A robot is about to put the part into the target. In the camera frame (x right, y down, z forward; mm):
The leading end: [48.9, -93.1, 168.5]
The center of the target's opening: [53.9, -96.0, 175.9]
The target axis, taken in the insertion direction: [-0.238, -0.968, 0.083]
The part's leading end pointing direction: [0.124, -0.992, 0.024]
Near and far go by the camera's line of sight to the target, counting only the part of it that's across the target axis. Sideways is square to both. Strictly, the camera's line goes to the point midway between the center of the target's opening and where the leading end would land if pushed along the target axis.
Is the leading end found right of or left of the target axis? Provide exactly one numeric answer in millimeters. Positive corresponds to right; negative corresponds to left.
-2.2
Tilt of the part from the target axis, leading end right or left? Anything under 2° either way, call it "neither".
Right
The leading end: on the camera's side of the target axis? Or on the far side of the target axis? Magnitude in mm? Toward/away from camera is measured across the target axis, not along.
8.9 mm to the camera's side
